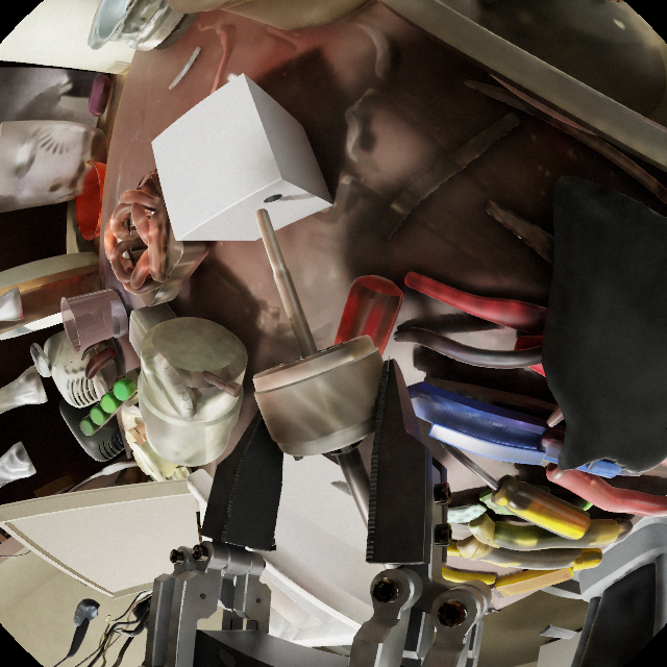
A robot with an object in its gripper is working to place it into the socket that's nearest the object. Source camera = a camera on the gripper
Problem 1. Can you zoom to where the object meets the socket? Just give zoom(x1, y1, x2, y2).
zoom(180, 150, 320, 290)
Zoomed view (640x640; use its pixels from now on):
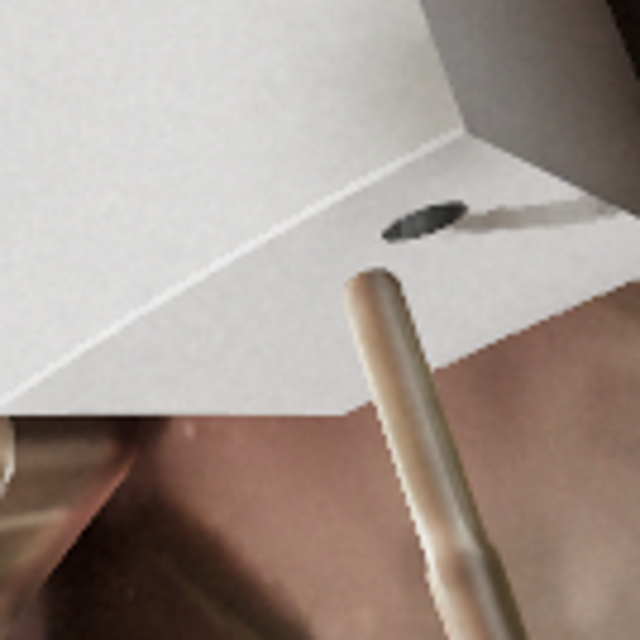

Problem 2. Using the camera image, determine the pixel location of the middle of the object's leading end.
(368, 281)

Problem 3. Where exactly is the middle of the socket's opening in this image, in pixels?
(424, 222)

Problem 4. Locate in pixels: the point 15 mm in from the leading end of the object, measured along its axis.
(423, 446)

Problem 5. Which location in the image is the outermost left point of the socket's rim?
(382, 237)

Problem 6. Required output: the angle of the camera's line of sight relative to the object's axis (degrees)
63

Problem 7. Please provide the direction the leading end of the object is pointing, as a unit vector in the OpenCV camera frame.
[-0.34, -0.94, 0.02]

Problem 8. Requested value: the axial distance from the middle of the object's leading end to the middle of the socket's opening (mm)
4.3

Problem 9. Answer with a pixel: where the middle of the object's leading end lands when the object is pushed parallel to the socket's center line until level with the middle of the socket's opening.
(351, 233)

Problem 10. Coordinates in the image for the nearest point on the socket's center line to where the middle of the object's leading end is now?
(441, 268)

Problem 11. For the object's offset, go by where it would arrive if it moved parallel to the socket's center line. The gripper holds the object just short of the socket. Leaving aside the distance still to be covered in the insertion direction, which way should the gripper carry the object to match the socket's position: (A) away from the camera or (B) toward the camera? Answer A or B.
A

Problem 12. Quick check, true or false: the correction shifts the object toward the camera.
False

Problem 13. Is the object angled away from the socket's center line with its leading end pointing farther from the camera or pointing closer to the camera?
Farther

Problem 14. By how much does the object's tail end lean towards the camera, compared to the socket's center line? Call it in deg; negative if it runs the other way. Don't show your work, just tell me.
10

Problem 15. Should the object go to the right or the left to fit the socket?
It should go to the right.

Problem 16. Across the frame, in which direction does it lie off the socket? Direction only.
left

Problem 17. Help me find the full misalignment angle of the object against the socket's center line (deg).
10
